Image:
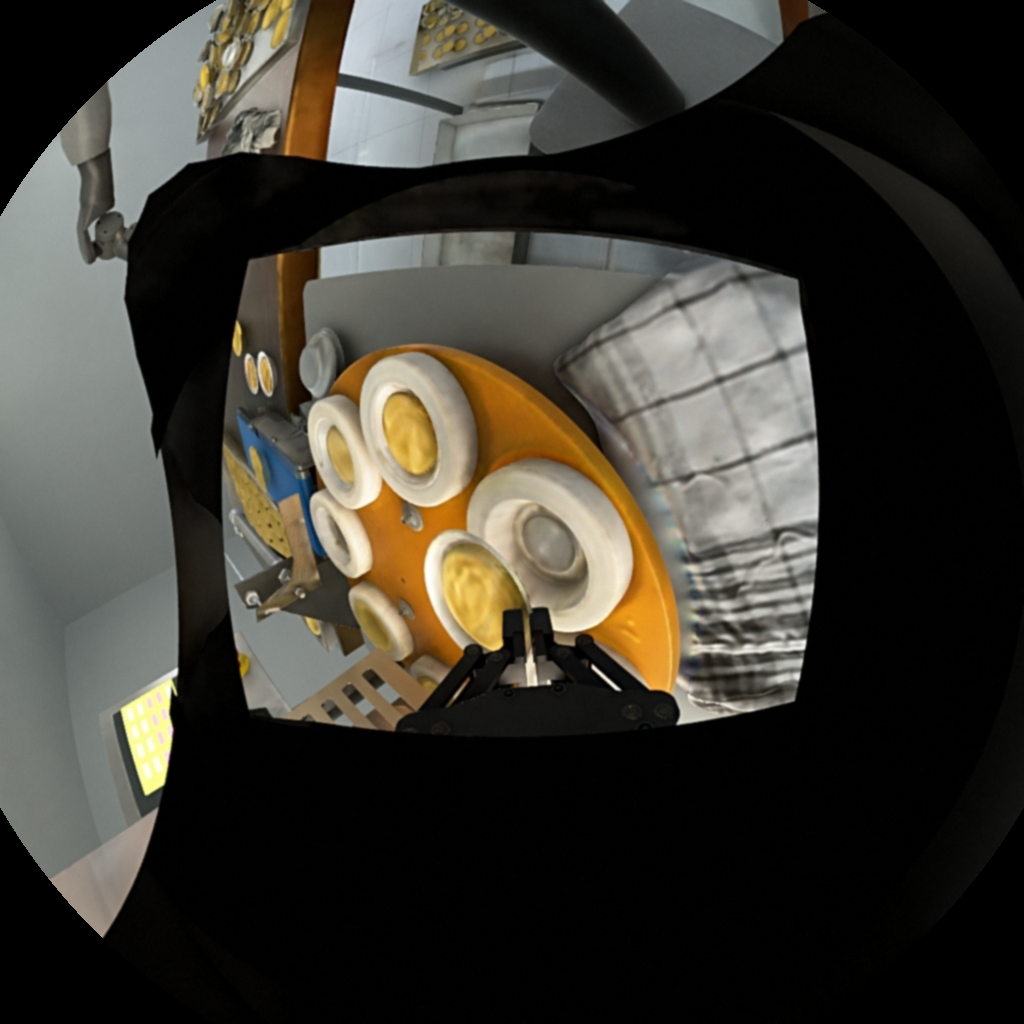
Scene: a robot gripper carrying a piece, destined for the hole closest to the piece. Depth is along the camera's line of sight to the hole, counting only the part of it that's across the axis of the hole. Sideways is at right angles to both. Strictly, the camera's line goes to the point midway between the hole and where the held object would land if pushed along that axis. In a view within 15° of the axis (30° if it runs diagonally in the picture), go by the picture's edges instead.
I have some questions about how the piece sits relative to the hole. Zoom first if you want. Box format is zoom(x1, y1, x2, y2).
zoom(410, 430, 670, 690)
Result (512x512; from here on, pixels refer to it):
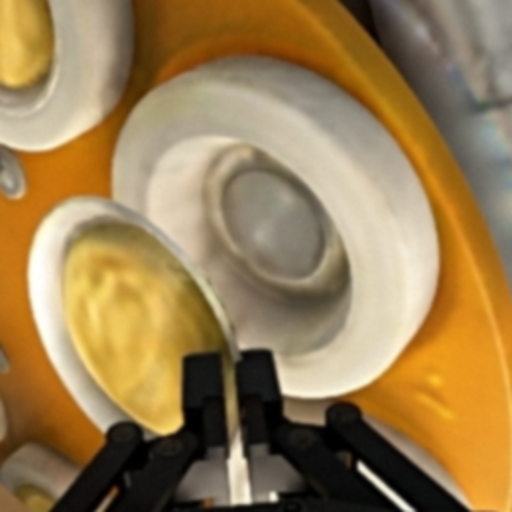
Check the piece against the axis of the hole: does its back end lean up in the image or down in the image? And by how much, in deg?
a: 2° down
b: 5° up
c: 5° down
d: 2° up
b
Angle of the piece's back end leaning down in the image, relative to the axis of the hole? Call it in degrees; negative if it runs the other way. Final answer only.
-5
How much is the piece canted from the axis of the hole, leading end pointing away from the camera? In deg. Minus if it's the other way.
3
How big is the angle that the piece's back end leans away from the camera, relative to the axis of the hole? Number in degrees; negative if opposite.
-3
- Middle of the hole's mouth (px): (243, 253)
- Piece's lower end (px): (164, 318)
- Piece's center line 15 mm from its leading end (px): (123, 343)
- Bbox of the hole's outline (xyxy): [151, 137, 351, 356]
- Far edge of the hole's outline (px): (186, 298)
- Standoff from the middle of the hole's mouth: 34.5 mm
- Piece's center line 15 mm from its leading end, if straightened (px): (124, 349)
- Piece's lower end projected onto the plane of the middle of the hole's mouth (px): (245, 255)
